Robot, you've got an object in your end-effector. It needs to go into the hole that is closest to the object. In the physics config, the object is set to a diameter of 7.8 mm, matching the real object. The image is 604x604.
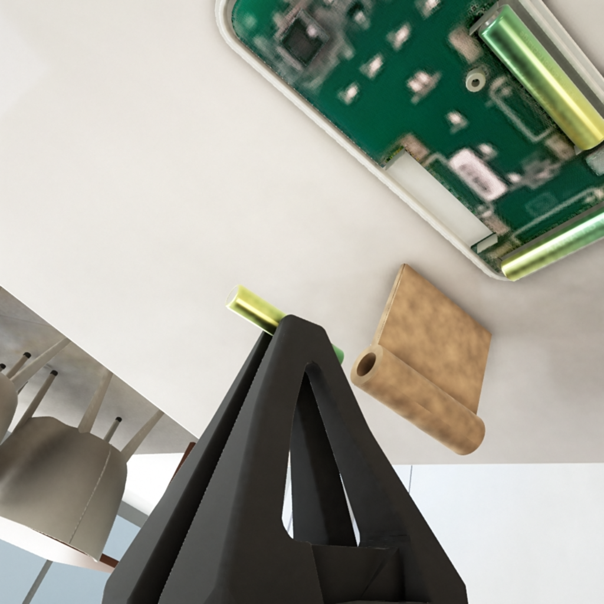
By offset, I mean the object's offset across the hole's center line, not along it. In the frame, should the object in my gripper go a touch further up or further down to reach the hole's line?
up
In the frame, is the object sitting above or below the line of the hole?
Below
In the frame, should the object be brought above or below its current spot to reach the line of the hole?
Above
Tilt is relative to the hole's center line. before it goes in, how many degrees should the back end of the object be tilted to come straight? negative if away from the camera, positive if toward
-5.9°
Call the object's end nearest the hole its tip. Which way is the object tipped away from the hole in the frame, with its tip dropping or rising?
rising
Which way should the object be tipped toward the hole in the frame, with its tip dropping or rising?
dropping
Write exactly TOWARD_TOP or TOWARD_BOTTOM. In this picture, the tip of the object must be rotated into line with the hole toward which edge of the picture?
TOWARD_BOTTOM
